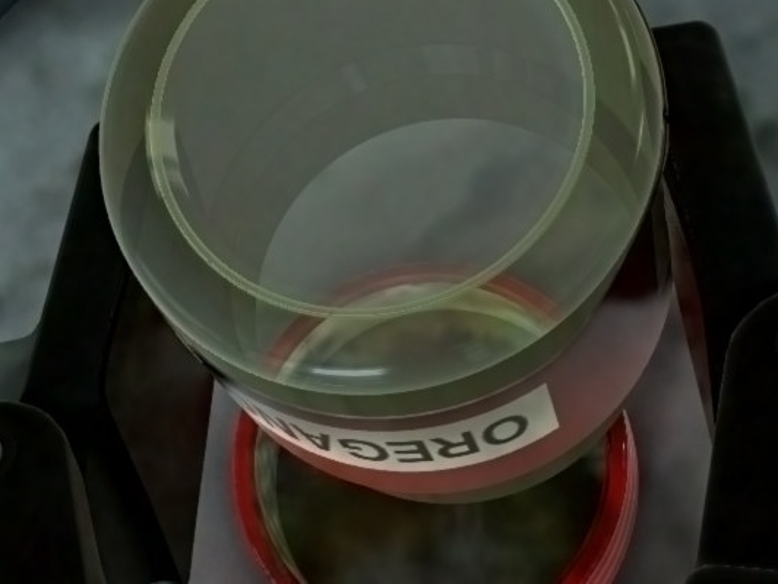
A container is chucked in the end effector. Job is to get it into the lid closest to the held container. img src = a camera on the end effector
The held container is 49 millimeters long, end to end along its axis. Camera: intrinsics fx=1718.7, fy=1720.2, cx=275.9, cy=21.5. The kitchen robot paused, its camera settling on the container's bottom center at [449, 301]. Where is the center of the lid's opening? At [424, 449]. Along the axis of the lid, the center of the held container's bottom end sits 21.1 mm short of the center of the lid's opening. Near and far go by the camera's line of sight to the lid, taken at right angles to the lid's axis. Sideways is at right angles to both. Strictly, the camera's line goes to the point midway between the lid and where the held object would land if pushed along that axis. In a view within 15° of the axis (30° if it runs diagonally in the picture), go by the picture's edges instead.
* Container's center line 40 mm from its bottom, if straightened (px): [369, 140]
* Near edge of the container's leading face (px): [556, 474]
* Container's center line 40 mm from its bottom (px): [381, 144]

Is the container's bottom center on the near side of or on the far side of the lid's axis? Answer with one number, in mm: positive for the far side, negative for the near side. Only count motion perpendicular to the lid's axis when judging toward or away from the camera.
5.0

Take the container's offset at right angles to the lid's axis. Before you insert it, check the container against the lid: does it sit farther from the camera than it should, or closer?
Farther

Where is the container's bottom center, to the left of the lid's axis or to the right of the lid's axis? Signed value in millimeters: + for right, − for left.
10.2

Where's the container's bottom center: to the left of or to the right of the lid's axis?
Right
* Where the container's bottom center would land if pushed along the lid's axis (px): [480, 362]
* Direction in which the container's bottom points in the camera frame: [0.22, 0.46, 0.86]

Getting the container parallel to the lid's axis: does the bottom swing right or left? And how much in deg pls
Right, 1.0°

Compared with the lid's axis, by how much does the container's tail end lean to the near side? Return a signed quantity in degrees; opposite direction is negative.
1.2
